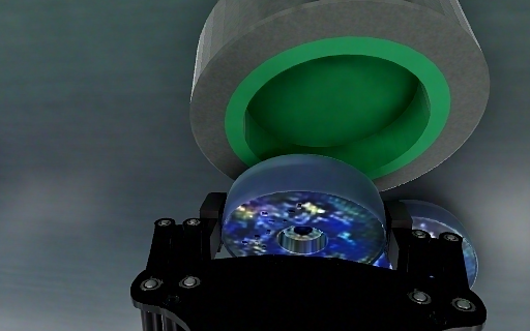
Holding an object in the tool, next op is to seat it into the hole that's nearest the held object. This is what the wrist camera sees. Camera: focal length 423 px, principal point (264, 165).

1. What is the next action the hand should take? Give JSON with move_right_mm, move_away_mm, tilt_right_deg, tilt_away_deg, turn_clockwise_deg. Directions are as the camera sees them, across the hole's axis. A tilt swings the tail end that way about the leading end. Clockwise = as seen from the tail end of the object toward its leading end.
{"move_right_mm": 15.0, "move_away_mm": -35.2, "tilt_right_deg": 4, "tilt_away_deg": 8, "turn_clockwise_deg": 0}

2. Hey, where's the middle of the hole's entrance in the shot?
(334, 127)

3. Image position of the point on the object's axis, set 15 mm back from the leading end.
(302, 231)

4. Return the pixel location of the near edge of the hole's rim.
(331, 55)

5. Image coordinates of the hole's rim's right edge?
(429, 117)

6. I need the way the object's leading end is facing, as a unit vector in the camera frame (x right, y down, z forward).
[0.08, -0.73, 0.68]

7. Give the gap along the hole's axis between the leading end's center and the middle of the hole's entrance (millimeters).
9.3

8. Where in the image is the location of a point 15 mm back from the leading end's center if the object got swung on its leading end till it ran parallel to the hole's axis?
(305, 233)

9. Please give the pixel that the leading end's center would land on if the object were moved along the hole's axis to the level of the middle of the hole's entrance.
(302, 183)
